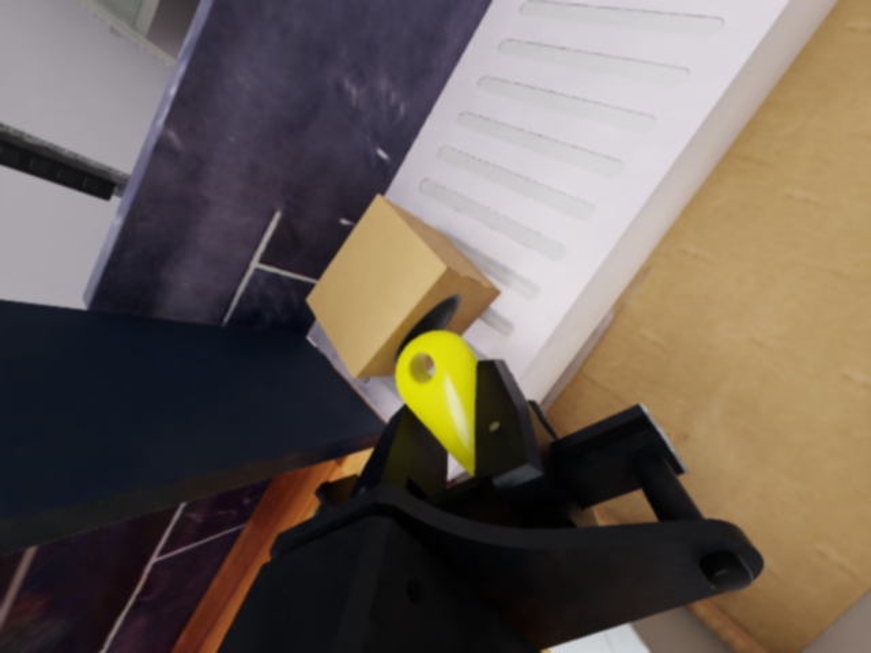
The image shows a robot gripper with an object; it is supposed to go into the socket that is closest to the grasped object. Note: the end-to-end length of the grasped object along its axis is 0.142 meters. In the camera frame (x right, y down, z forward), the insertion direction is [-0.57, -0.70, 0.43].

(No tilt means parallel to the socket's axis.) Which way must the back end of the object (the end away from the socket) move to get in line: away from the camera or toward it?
Toward it
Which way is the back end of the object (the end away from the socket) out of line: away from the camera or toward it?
Away from the camera
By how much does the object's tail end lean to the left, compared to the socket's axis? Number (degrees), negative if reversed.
+5
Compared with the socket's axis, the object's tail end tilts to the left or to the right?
left
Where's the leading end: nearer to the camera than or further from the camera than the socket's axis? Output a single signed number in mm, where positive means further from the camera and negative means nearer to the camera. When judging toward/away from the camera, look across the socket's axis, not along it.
-7.6
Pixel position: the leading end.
[414, 340]
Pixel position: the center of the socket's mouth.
[427, 330]
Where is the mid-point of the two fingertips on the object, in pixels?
[461, 404]
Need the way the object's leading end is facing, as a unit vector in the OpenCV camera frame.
[-0.53, -0.81, 0.26]
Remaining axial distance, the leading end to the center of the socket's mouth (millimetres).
3.6 mm
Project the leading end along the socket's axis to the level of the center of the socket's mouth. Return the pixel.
[409, 333]
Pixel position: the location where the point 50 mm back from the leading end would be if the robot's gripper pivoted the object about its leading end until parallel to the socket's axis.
[503, 458]
